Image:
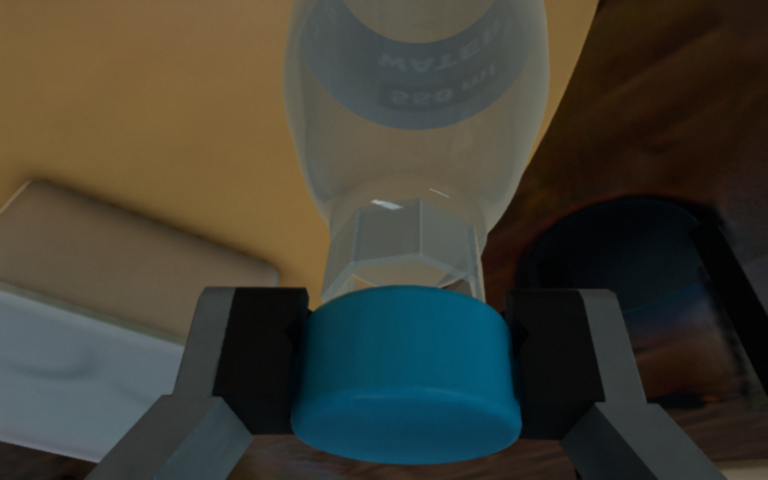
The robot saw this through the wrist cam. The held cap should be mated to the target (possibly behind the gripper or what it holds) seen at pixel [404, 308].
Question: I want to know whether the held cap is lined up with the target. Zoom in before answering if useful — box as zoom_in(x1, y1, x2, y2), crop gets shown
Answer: zoom_in(240, 120, 600, 480)
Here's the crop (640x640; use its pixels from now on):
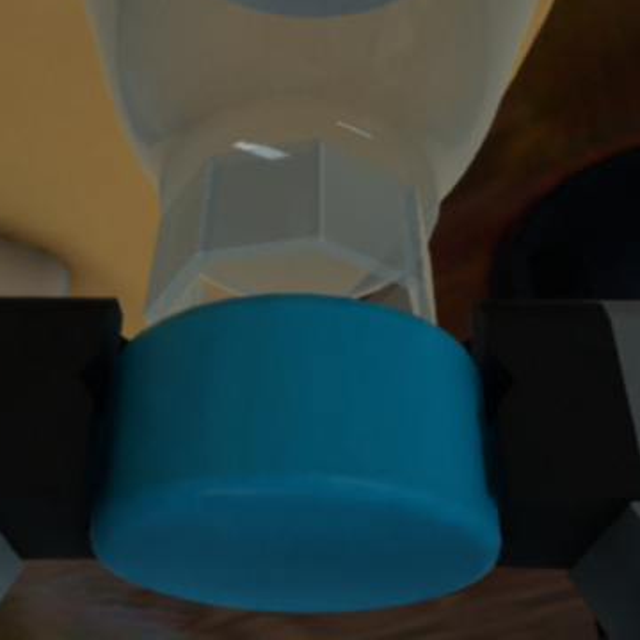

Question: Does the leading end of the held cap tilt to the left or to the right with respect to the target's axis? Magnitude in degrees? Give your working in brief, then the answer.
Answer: Leading end at (294, 383)
10 mm back along its center line: (293, 499)
If it were straight, that would be at (290, 492)
The difference has a component of 3.0 px to the right
At about 12.83 px/mm, that's 3.0 / 12.83 = 0.2 mm
Its tail end leans asin(0.2 / 10) = 1° that way, so its leading end points to the left
So: Left, 1°

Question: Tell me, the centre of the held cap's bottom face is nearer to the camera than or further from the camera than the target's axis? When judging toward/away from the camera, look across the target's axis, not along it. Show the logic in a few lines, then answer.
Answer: Leading end at (294, 383), target at (291, 335)
Gap along the axis ≈ 3.4 mm
Pushed straight on, it lands at (295, 351)
Its miss has a component of 15.3 px further from the camera
Scale that way ≈ 6.85 px/mm
Offset = 15.3 / 6.85 = 2.2 mm
So: Further

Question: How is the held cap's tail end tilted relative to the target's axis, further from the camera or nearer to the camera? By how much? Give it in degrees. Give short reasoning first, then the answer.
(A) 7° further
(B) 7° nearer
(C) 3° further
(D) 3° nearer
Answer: Leading end at (294, 383)
10 mm back along its center line: (293, 499)
If it were straight, that would be at (290, 492)
The difference has a component of 7.5 px further from the camera
At about 6.09 px/mm, that's 7.5 / 6.09 = 1.2 mm
Its tail end leans asin(1.2 / 10) = 7° that way, so its leading end points nearer to the camera
So: A

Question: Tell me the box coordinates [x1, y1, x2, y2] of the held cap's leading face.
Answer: [112, 286, 480, 454]

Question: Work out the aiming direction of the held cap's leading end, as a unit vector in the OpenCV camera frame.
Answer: [0.03, -0.80, 0.60]
